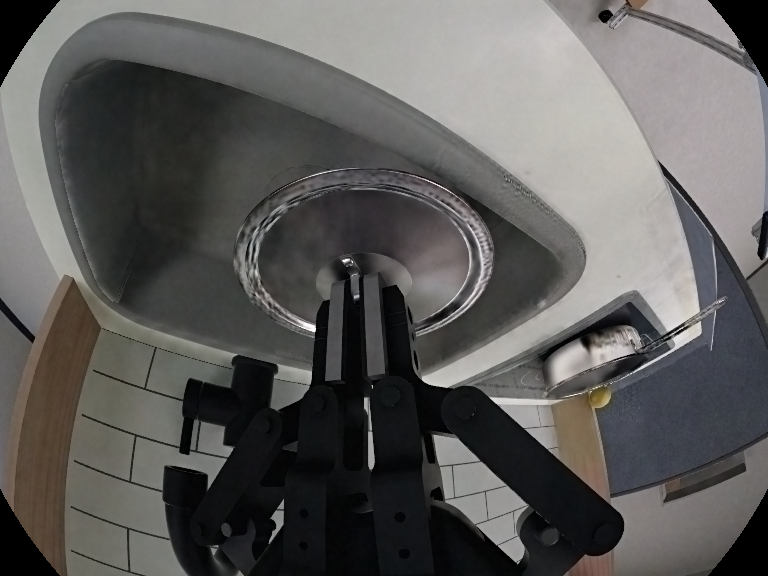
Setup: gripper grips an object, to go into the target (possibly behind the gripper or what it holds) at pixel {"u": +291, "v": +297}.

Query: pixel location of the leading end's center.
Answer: (364, 277)
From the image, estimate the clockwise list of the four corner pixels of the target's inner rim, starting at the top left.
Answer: (48, 47), (586, 276), (401, 383), (106, 309)
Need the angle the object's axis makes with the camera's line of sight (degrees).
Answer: 50.6°
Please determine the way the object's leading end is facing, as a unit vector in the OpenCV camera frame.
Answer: [-0.04, -0.79, 0.61]
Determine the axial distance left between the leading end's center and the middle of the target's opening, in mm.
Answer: 3.3 mm
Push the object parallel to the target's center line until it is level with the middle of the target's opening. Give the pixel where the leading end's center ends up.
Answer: (364, 271)
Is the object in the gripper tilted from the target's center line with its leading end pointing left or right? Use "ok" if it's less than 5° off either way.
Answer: ok
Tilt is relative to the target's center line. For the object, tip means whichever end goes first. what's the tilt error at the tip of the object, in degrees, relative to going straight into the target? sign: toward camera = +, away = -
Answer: -1.8°
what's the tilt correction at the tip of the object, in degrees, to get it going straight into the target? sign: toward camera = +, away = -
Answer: +1.8°
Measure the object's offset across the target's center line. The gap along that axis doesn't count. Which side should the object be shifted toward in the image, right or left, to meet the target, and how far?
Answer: Left, 28.8 mm
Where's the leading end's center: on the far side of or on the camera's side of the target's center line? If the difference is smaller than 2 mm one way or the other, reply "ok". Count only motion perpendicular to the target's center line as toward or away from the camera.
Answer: Camera's side
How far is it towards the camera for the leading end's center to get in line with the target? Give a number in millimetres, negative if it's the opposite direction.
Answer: -23.5
